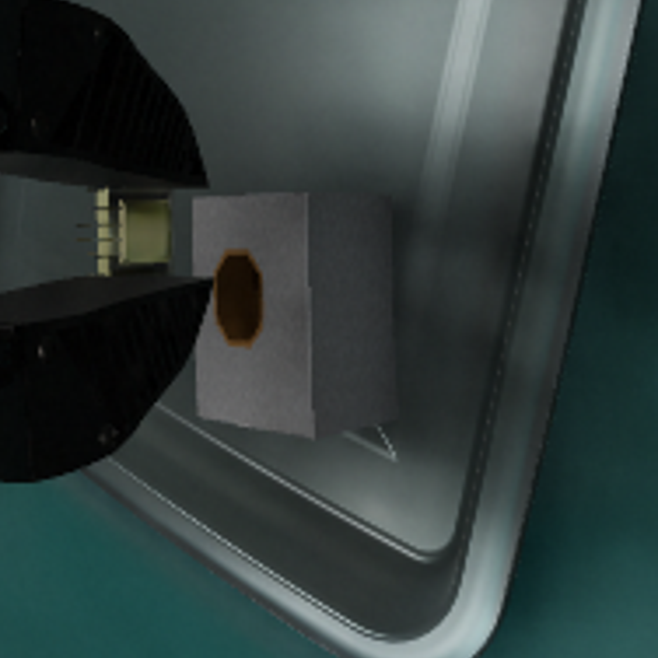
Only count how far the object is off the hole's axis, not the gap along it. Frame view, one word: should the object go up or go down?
down
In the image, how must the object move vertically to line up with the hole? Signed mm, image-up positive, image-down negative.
-15 mm
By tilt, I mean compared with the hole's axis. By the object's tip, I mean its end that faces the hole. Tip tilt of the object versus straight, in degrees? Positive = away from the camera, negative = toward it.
-12°
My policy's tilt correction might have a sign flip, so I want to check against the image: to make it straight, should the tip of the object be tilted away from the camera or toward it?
The tip should be tilted away from the camera.
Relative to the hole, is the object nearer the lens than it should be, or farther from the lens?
Nearer
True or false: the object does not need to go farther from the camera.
False
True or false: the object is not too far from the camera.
True
